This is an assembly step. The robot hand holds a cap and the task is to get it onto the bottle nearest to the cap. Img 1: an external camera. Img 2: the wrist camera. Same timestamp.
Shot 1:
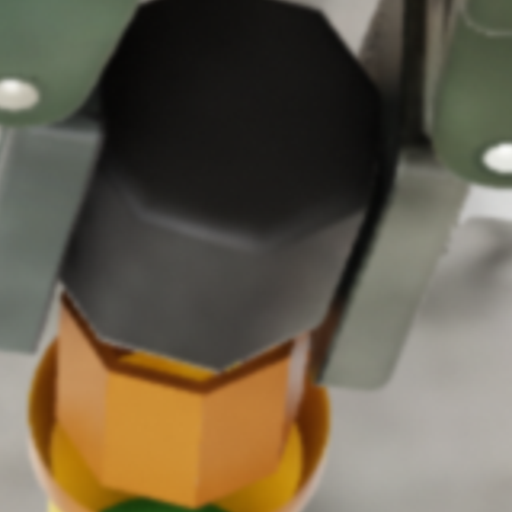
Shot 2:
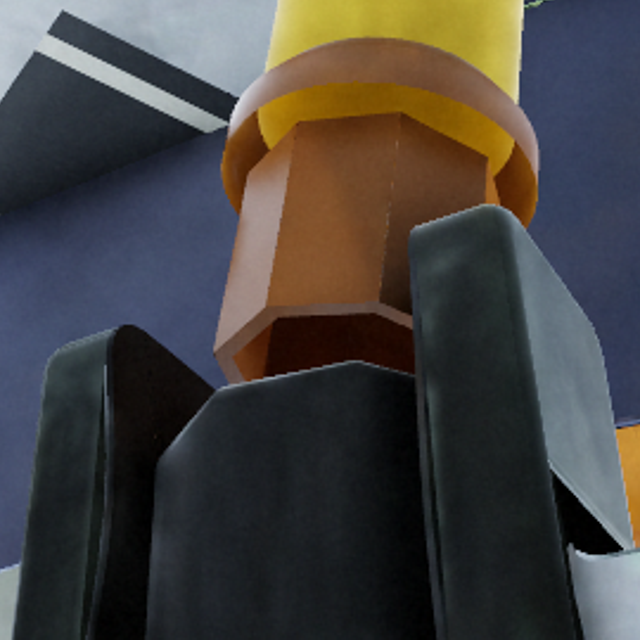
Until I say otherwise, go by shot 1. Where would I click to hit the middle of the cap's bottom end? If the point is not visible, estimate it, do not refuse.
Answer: (187,243)

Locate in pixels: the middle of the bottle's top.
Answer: (188,289)

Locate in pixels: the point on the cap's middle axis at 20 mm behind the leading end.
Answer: (231,114)

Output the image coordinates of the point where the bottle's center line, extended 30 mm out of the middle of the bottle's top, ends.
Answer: (203,76)

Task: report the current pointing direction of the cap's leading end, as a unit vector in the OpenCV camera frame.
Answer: [-0.21, 0.50, 0.84]

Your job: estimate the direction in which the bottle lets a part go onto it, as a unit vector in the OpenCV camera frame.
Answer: [-0.07, 0.56, 0.83]

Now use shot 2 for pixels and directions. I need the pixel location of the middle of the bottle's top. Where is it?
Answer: (354,378)

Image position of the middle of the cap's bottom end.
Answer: (339,449)

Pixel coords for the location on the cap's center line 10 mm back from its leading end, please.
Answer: (344,575)

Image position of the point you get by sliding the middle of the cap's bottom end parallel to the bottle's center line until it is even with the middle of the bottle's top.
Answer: (348,377)

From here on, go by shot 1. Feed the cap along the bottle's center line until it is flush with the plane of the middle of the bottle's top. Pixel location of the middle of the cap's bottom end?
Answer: (184,286)

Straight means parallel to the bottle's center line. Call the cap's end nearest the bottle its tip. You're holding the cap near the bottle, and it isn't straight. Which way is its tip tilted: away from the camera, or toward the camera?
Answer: away

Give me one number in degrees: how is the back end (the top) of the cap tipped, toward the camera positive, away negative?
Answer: +3°

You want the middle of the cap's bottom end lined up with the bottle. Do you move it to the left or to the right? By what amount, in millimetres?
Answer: right, 0.4 mm
